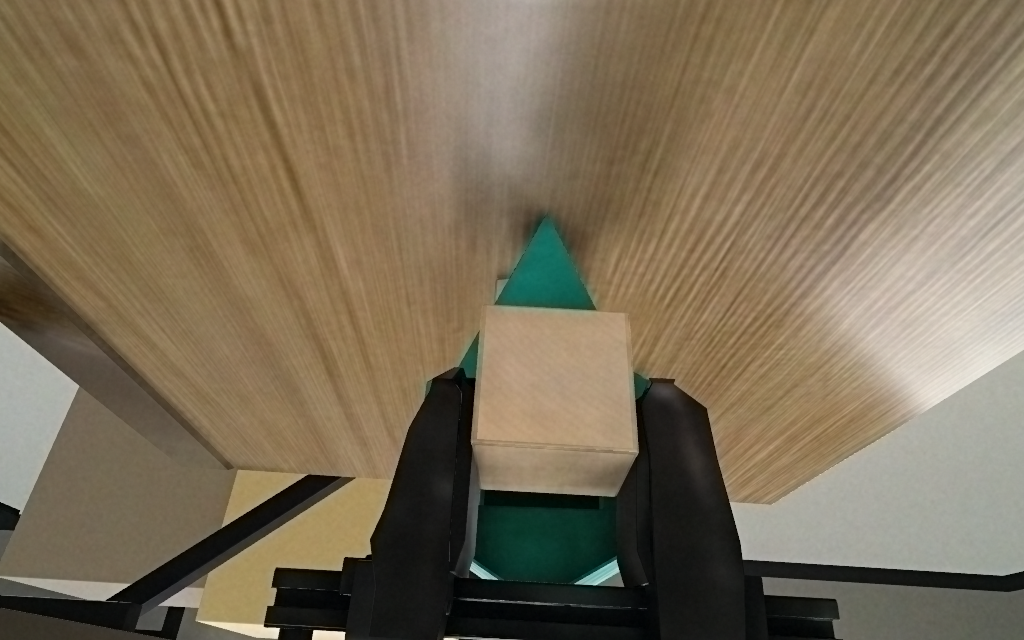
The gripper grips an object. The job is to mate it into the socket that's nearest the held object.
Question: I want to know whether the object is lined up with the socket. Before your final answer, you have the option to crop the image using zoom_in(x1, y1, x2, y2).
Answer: zoom_in(390, 290, 700, 600)
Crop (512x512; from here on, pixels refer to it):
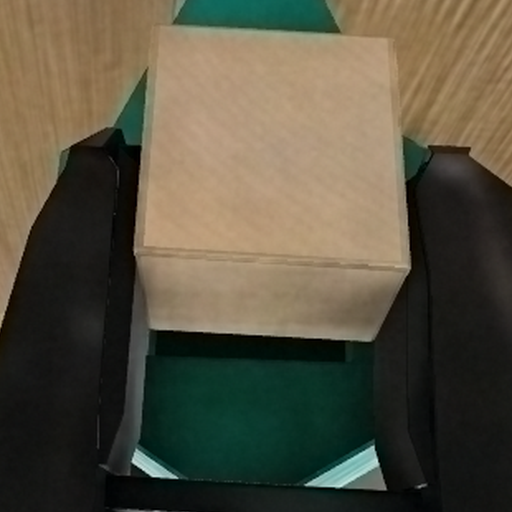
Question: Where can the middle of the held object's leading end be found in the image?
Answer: (262, 232)
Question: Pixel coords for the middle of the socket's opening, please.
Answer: (248, 261)
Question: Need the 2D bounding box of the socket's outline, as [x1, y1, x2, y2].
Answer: [139, 170, 353, 362]
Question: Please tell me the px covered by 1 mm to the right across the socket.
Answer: 6.3
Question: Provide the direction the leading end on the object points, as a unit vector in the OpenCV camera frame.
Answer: [-0.01, 0.52, 0.85]
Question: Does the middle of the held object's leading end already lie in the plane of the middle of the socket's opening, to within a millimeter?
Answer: no
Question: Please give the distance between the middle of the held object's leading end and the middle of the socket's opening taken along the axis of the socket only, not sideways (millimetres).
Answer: 19
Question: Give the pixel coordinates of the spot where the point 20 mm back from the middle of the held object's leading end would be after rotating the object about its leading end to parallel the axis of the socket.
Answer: (260, 172)
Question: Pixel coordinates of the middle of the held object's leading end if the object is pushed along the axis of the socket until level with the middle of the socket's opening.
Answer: (264, 277)
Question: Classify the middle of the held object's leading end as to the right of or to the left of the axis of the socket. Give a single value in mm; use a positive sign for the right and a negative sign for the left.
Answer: 2
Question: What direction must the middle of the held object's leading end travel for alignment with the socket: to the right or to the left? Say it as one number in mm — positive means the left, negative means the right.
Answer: 2
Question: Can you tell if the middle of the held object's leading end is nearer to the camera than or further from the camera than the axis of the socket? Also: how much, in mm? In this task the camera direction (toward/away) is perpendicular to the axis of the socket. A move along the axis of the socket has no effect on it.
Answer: 3 mm nearer
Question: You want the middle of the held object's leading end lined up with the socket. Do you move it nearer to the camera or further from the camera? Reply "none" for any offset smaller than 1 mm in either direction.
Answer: further
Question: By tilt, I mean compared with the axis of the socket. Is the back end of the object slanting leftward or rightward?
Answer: It slants rightward.
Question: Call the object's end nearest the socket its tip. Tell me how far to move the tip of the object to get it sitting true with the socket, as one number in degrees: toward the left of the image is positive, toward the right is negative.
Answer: -4°
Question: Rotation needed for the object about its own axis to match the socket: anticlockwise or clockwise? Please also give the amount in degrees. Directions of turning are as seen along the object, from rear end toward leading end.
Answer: 0°
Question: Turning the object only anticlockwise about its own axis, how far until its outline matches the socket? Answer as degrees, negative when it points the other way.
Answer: 0
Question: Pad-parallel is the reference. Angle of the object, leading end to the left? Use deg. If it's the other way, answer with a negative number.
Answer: 1
